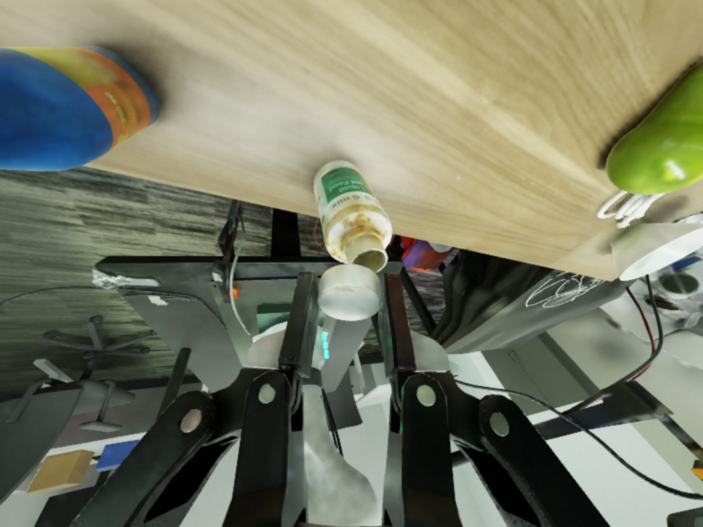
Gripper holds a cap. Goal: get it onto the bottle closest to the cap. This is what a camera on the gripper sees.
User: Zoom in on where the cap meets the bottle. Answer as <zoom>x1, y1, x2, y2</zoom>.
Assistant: <zoom>250, 170, 440, 360</zoom>
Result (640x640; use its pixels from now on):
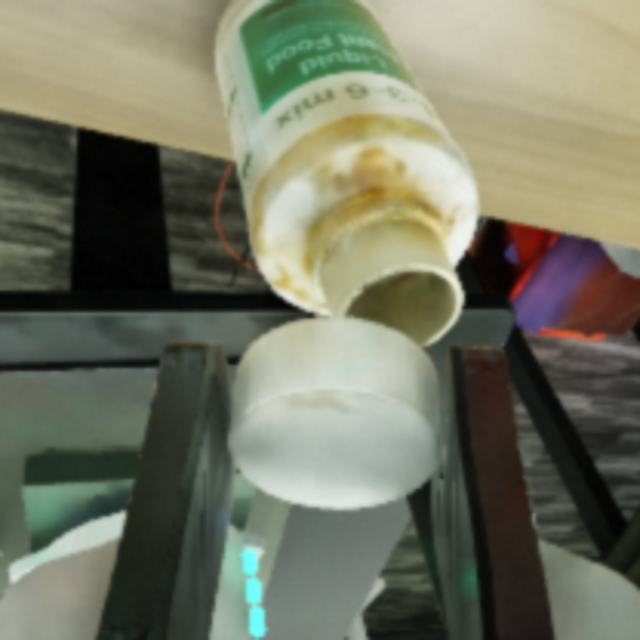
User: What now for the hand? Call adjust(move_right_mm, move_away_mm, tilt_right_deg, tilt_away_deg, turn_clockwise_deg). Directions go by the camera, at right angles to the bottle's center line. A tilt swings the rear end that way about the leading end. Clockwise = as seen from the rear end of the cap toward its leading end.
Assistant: adjust(12.3, 10.9, 14, 5, 0)
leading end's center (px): (336, 385)
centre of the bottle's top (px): (401, 315)
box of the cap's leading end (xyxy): [237, 314, 437, 442]
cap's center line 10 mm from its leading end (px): (334, 448)
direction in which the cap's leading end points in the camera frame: [0.03, -0.71, 0.70]
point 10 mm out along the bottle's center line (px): (420, 361)
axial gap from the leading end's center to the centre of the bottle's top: 17.1 mm
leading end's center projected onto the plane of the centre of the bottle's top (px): (311, 297)
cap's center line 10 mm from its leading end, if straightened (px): (354, 447)
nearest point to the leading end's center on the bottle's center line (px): (434, 398)
